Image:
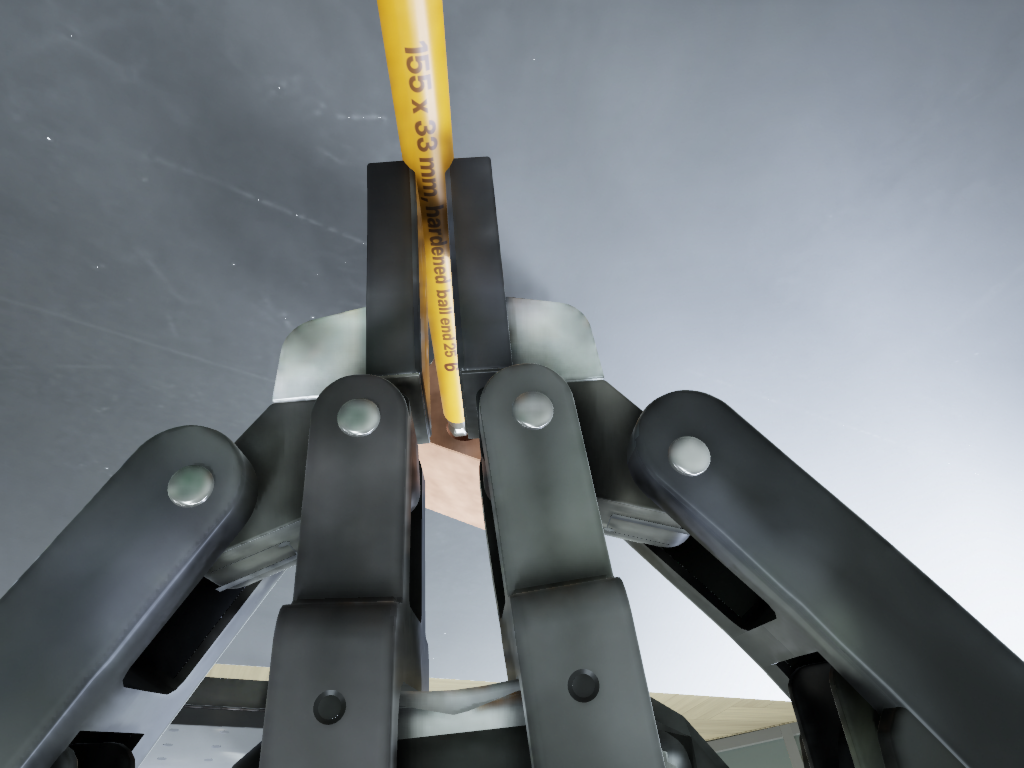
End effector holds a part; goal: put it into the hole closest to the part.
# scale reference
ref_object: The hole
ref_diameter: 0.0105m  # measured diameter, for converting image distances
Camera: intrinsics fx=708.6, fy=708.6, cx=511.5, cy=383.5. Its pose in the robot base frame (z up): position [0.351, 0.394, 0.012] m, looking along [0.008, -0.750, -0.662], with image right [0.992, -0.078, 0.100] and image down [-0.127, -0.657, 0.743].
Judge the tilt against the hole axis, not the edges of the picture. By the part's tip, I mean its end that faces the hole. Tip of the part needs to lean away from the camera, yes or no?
No
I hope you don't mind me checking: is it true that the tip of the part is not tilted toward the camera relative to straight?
Yes
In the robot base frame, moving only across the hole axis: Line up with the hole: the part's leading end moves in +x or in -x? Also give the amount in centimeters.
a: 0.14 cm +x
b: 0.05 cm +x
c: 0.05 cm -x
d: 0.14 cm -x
a
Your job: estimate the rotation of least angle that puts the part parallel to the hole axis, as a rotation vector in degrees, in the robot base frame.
[-15, 1, 1]
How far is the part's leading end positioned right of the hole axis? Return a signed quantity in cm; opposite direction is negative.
-0.15
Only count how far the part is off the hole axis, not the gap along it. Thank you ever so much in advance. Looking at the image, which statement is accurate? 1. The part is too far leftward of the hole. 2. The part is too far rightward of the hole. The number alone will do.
1
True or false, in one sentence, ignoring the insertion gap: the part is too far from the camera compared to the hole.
False, it is not too far from the camera.
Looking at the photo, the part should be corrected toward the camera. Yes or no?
No
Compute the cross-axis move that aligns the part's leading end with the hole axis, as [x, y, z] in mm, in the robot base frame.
[1.4, -0.1, -3.3]
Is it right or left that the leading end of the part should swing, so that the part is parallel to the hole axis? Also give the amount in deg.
Right, 0.1°
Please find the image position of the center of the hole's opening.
[465, 425]
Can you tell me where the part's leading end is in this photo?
[460, 428]
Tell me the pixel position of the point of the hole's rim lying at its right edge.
[483, 423]
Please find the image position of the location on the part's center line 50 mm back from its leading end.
[449, 333]
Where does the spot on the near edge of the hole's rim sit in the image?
[466, 440]
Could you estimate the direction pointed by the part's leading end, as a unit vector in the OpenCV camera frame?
[-0.02, 0.46, 0.89]
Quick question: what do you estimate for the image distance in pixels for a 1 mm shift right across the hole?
3.6
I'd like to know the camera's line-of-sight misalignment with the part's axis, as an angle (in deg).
23.7°
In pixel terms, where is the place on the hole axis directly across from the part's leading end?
[464, 418]
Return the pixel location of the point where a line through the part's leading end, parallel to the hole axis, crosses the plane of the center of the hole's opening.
[460, 435]
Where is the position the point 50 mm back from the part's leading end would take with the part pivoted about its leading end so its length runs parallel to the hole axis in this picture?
[444, 289]
